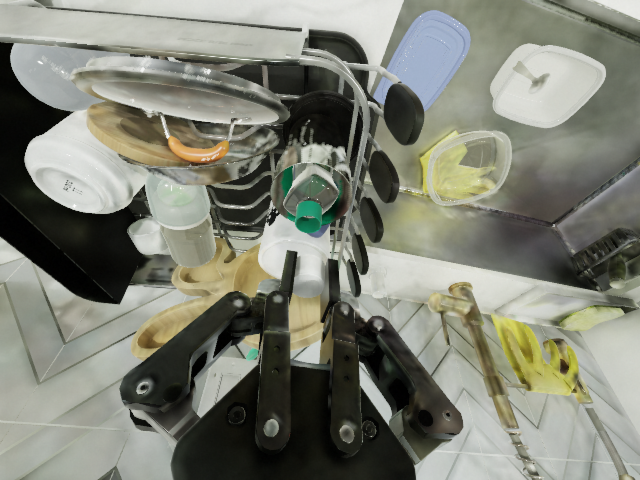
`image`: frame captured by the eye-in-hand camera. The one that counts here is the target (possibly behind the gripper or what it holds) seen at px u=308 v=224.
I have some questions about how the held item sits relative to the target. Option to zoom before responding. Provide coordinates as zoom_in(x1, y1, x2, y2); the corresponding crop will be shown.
zoom_in(260, 190, 370, 300)
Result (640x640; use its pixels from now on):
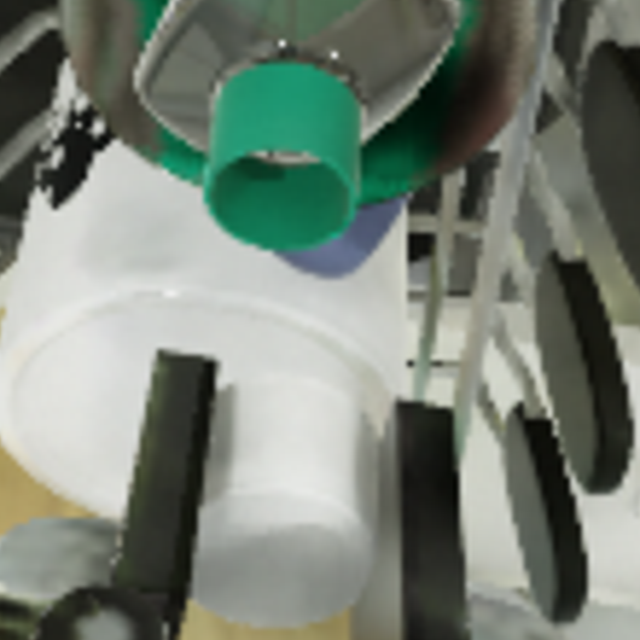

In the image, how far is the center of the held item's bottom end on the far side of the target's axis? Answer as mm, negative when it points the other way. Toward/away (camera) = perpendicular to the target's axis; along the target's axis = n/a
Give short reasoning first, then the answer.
Leading end at [279, 446], target at [280, 200]
Gap along the axis ≈ 34.7 mm
Pushed straight on, it lands at [297, 232]
Its miss has a component of 30.1 px to the far side
Scale that way ≈ 5.21 px/mm
Offset = 30.1 / 5.21 = 5.8 mm
=> 5.8

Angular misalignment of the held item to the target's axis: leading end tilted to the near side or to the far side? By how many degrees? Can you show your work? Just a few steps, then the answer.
If it were straight, the held item would be seen about 55° from end-on
It's seen about 45° from end-on
Its back end leans 55 - 45 = 10° to the near side, so its leading end points to the far side
=> 10° to the far side

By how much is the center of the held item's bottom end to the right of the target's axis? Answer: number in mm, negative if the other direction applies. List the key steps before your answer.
Leading end at [279, 446], target at [280, 200]
Gap along the axis ≈ 34.7 mm
Pushed straight on, it lands at [297, 232]
Its miss has a component of 19.8 px right
Scale that way ≈ 7.6 px/mm
Offset = 19.8 / 7.6 = 2.6 mm
=> 2.6
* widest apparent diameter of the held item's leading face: 197 px
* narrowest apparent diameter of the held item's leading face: 140 px
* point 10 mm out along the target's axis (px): [274, 257]
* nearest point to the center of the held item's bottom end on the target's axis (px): [259, 416]
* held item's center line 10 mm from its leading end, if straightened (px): [272, 518]
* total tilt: 11°
